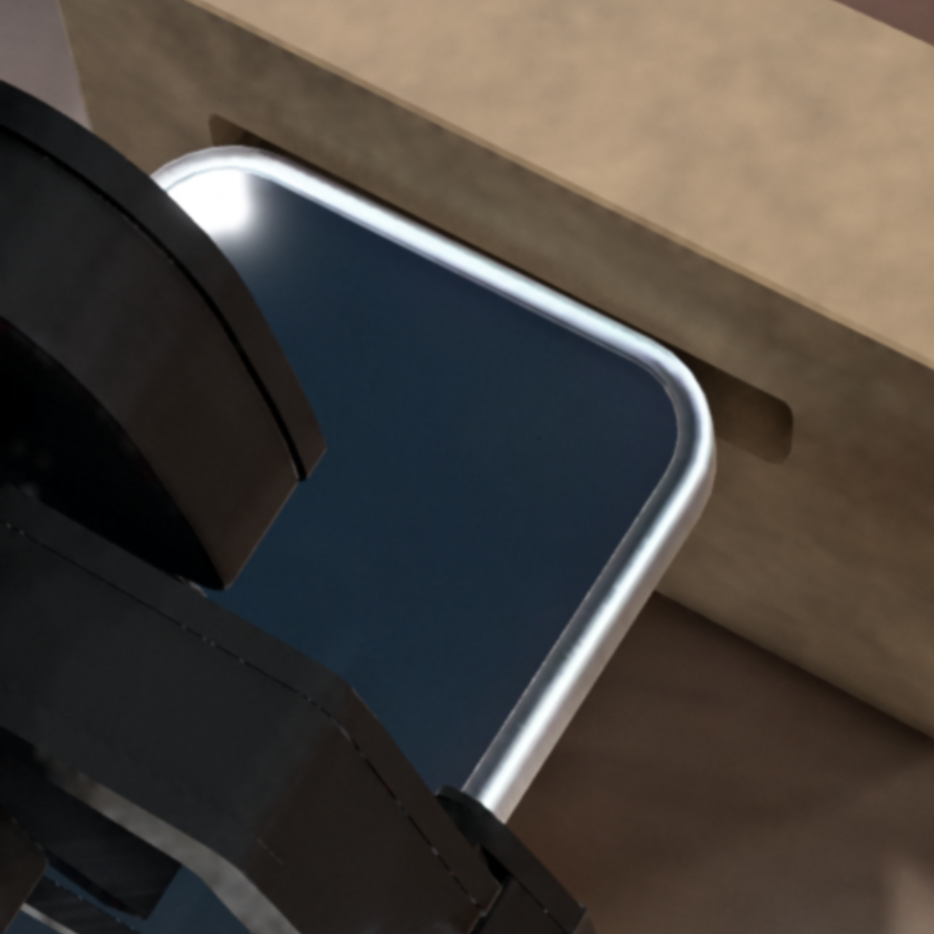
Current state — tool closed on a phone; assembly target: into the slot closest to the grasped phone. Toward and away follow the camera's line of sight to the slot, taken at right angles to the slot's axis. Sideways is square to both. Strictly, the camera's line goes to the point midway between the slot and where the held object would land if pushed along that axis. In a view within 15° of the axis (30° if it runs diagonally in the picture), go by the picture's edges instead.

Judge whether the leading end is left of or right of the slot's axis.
Left

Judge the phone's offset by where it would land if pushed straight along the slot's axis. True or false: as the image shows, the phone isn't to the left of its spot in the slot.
False

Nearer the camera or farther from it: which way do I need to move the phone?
Farther from it.

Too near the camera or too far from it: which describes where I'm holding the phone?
Too near the camera.

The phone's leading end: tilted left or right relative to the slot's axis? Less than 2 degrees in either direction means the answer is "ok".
Left

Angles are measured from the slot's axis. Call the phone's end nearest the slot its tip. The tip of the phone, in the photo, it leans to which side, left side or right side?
left

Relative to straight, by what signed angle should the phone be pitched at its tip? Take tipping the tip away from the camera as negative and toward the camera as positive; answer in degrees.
-7°

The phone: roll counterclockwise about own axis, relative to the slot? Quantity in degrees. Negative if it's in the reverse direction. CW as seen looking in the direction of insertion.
1

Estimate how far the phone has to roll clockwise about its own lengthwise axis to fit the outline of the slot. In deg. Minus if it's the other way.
1
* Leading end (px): (472, 263)
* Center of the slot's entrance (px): (493, 288)
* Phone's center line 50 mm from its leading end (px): (242, 599)
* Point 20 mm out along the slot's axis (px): (402, 407)
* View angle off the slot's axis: 63 degrees
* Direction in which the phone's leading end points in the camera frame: [0.52, -0.81, 0.28]
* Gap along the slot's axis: 1.5 mm
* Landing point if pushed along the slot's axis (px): (479, 254)
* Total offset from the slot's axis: 6.2 mm
